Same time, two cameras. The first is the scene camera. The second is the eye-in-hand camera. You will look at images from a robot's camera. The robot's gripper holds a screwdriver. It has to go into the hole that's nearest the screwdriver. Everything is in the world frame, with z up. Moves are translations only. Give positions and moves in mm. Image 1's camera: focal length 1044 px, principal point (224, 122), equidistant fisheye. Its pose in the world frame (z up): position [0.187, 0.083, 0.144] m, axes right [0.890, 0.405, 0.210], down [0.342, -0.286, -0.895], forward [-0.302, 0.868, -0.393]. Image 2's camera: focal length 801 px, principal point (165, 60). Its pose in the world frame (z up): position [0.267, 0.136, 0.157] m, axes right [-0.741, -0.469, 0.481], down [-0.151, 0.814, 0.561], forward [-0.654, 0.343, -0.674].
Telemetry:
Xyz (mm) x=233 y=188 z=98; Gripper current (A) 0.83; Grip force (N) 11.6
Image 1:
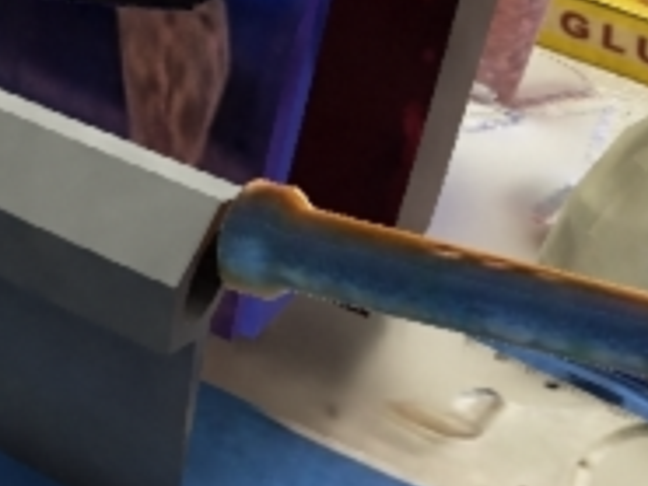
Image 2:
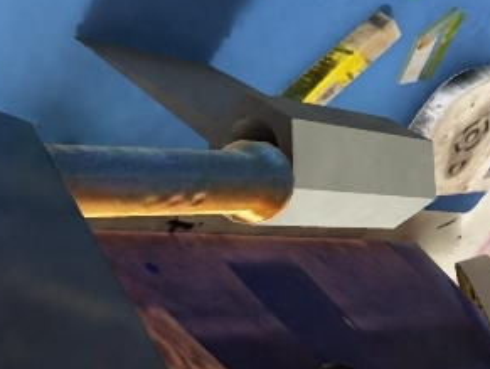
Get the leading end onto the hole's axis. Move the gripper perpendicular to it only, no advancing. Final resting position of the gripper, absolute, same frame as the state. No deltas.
x=233 y=188 z=91
